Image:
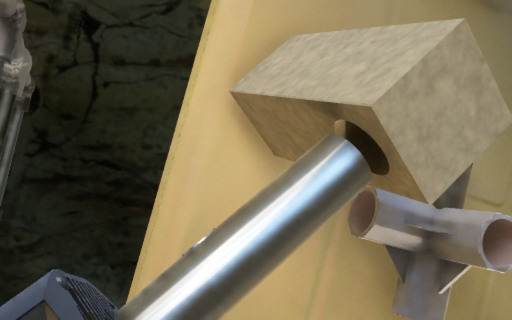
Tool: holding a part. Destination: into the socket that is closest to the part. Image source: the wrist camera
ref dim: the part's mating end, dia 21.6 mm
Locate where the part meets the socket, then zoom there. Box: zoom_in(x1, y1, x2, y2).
zoom_in(180, 40, 460, 320)
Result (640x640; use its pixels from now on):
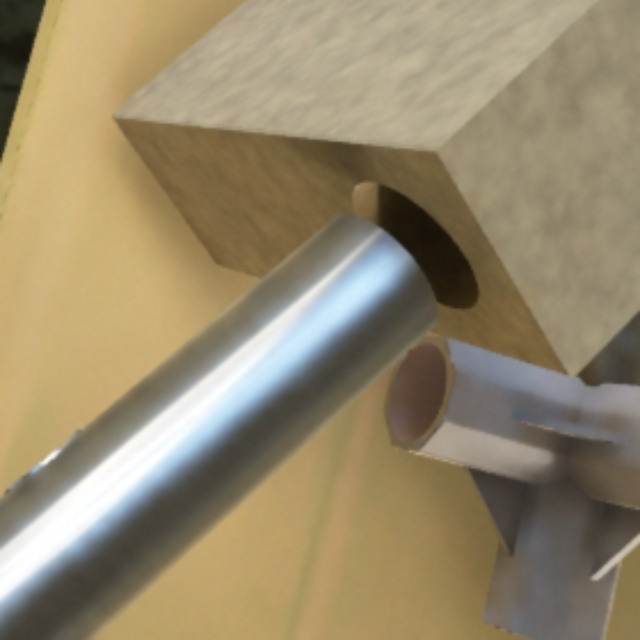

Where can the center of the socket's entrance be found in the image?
(413, 246)

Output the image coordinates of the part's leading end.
(382, 272)

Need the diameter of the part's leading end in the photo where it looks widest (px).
148

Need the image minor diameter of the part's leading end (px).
65

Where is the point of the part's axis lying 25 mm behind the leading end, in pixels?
(261, 379)

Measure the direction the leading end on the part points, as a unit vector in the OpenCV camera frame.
[0.73, -0.60, 0.32]

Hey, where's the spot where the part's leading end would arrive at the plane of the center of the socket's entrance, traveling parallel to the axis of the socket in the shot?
(412, 244)

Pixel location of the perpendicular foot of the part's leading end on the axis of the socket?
(384, 274)

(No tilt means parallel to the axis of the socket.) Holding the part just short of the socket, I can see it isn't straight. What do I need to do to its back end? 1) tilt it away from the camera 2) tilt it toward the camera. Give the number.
1

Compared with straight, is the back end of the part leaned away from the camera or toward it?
Toward the camera

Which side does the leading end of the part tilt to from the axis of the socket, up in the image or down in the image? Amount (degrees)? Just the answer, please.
2 degrees down
